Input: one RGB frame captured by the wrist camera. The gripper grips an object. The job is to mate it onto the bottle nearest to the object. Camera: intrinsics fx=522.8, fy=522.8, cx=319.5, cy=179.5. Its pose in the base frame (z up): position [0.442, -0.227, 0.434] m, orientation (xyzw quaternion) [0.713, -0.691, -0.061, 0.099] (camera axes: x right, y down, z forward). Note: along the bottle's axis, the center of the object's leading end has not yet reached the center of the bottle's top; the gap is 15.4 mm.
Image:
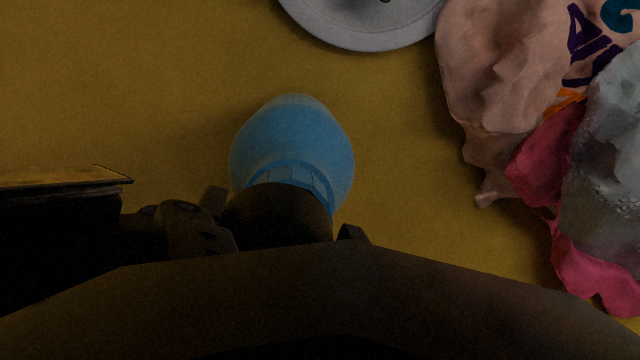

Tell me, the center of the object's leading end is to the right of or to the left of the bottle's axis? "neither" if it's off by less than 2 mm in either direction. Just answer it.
left
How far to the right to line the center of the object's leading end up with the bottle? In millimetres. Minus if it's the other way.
4.1
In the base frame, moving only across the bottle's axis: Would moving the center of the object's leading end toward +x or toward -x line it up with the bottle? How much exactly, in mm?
0.5 mm -x
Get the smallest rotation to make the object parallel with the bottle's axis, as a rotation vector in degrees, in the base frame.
[1, 8, 0]
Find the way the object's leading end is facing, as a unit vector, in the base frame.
[0.14, -0.02, -0.99]
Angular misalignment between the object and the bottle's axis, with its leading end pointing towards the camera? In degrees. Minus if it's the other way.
8
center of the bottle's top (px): (287,222)
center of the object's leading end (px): (274,235)
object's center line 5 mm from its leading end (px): (273,243)
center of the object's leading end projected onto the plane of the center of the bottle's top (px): (276,221)
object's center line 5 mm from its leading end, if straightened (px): (274,241)
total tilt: 8°
